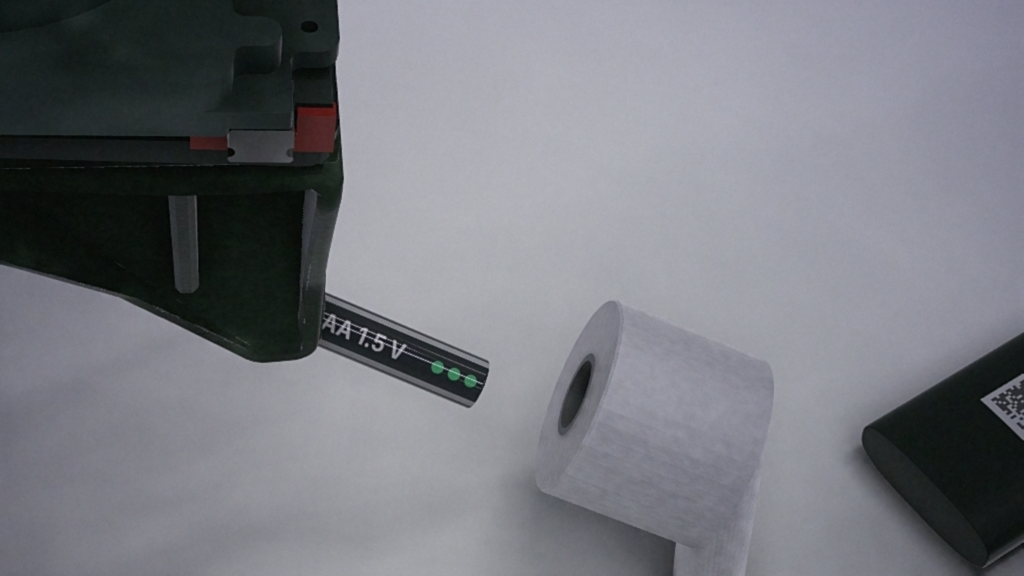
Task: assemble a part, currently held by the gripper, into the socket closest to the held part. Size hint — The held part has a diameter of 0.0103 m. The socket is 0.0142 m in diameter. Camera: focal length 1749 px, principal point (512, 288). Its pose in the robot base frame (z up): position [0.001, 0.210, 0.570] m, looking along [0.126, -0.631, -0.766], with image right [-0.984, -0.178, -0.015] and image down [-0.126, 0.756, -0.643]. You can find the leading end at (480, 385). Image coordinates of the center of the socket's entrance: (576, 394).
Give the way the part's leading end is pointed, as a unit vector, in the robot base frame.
[-0.90, -0.01, -0.43]
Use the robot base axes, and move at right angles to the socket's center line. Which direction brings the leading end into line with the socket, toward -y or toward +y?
-y
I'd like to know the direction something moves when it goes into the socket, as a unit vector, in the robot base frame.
[-0.92, 0.00, -0.39]
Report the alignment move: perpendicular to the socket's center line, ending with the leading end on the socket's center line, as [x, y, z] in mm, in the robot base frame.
[-1.9, -2.7, 4.6]
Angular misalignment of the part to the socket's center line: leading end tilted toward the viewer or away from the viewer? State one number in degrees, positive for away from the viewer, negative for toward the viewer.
3
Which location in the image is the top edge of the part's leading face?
(490, 361)
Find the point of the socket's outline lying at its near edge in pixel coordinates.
(584, 397)
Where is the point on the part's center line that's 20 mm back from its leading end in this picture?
(387, 346)
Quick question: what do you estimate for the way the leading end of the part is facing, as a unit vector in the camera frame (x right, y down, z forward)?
[0.90, 0.39, 0.22]
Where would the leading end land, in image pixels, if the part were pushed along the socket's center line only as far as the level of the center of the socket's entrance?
(564, 417)
